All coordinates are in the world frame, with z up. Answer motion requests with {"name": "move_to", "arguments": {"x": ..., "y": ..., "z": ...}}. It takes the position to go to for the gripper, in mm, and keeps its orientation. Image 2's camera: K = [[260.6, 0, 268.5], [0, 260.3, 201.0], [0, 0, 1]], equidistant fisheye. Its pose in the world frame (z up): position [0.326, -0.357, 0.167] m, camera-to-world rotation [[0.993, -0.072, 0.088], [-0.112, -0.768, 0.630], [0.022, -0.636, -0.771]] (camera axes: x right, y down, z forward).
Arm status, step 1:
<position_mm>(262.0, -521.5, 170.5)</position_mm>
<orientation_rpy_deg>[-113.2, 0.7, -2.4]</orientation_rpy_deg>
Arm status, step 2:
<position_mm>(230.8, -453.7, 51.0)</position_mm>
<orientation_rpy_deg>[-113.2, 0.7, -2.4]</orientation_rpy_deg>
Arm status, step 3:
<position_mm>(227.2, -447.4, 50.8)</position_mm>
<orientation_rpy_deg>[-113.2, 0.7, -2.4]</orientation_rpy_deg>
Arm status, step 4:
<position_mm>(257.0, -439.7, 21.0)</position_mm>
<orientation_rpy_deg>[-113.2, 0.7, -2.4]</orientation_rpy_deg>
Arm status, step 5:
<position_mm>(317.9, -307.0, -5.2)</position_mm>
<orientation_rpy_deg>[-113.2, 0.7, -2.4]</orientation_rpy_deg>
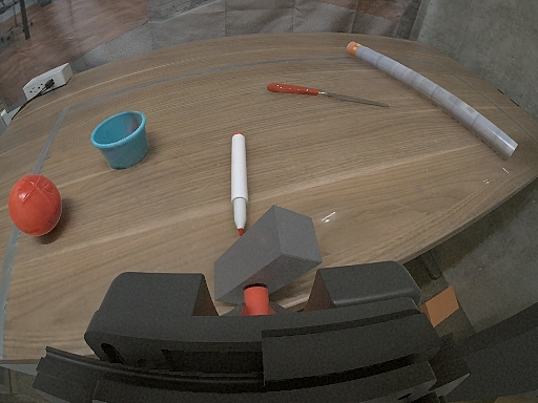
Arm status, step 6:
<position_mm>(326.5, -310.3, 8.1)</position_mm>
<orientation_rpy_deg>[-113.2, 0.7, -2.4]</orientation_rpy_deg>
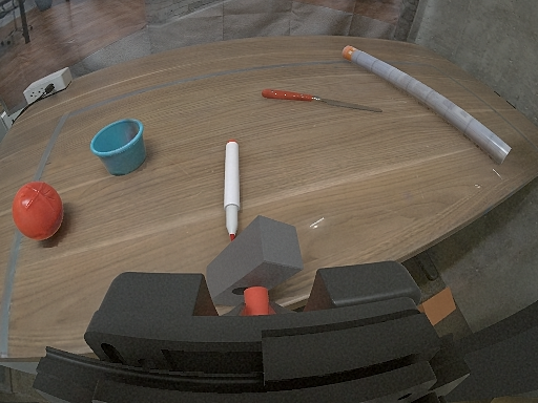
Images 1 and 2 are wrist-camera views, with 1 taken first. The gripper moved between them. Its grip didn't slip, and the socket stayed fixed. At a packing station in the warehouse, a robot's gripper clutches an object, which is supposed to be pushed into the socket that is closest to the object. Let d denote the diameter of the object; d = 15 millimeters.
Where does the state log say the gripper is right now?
(326.5, -310.3, 8.1)
